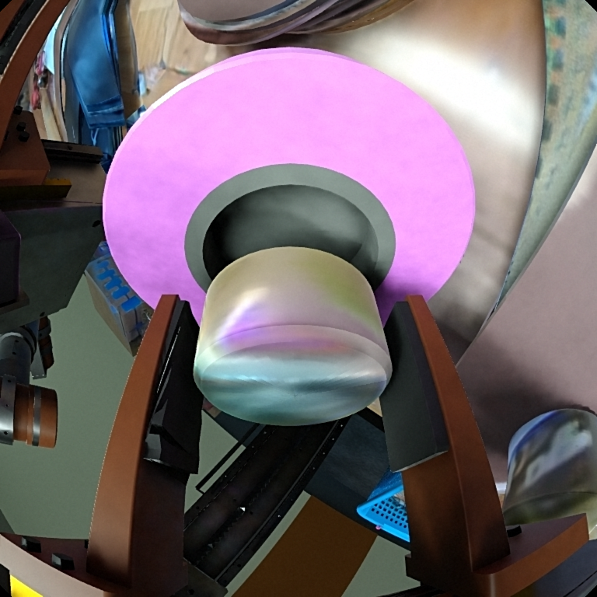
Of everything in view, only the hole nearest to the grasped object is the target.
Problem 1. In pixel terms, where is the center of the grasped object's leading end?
x=290, y=319

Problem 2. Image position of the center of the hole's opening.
x=291, y=264

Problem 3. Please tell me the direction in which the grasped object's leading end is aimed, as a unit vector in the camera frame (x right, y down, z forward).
[-0.04, -0.72, 0.69]

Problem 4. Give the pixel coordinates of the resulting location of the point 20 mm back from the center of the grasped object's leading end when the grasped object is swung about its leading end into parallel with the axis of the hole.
x=293, y=389

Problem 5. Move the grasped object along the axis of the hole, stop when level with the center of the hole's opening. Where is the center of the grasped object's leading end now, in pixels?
x=289, y=284

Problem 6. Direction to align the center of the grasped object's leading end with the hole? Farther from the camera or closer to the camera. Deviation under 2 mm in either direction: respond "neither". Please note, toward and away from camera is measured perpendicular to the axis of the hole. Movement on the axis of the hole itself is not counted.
Closer

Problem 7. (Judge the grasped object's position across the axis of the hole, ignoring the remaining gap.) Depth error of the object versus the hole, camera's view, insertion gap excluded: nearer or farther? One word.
farther

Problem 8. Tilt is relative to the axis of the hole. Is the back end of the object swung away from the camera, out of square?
No

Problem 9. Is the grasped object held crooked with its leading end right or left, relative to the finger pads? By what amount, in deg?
0°
